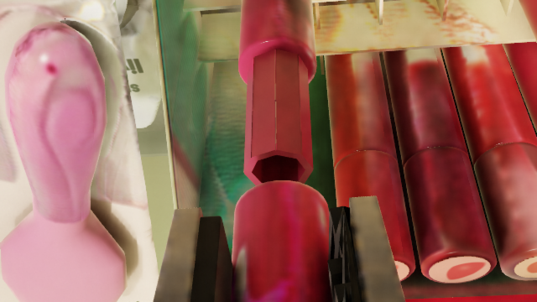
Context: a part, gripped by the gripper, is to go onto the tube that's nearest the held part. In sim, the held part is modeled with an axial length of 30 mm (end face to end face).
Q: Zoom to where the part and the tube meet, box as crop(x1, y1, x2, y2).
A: crop(140, 72, 370, 302)
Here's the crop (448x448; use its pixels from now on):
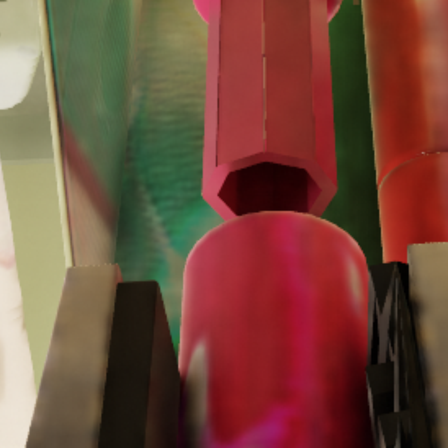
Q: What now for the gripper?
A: Swing the part's back end 12° farther from the camera, pivoting on its leading end. Move the part 2.1 mm closer to the camera. Then guide it straight on.
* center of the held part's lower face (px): [275, 273]
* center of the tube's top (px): [269, 193]
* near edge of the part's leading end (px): [274, 207]
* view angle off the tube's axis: 55°
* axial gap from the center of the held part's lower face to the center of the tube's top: 7.7 mm
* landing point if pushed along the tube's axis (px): [274, 205]
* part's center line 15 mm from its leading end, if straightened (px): [277, 426]
